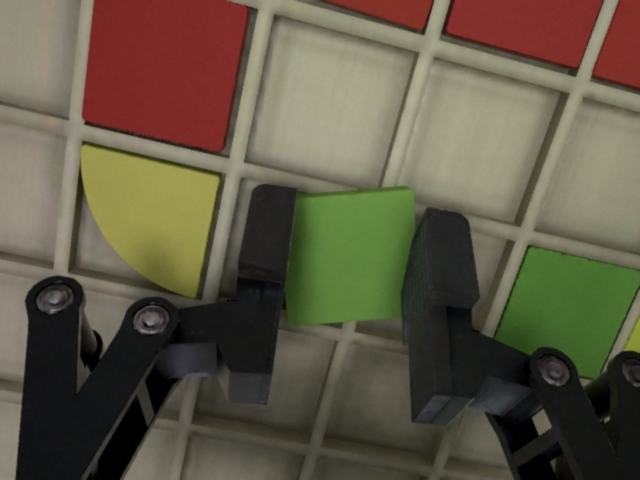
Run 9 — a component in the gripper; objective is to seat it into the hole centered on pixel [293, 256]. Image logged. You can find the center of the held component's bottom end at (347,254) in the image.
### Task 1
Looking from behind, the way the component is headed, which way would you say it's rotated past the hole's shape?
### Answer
Counterclockwise.

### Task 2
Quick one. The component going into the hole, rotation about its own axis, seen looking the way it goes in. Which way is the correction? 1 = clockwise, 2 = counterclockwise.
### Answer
1

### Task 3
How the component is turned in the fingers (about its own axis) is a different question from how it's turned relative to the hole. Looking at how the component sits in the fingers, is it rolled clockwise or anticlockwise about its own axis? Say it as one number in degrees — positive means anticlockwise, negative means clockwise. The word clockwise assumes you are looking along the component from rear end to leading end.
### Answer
13

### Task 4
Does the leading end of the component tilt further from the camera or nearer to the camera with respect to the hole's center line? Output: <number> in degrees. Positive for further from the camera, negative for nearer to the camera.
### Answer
1

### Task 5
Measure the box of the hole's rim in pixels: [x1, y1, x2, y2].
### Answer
[214, 176, 376, 329]

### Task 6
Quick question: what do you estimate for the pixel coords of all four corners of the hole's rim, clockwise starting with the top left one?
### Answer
(240,176), (376,208), (341,329), (214,303)

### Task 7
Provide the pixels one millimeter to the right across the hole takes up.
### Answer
5.0

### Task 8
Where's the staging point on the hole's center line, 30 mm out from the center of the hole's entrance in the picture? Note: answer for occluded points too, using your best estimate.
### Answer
(292,325)

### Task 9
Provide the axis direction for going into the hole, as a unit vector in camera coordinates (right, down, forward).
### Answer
[-0.04, -0.30, 0.95]

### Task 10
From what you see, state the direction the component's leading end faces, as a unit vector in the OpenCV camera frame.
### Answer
[-0.03, -0.29, 0.96]

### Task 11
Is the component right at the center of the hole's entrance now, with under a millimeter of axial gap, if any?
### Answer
yes

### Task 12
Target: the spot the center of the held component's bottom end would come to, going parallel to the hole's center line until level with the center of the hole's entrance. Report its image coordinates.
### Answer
(347,253)
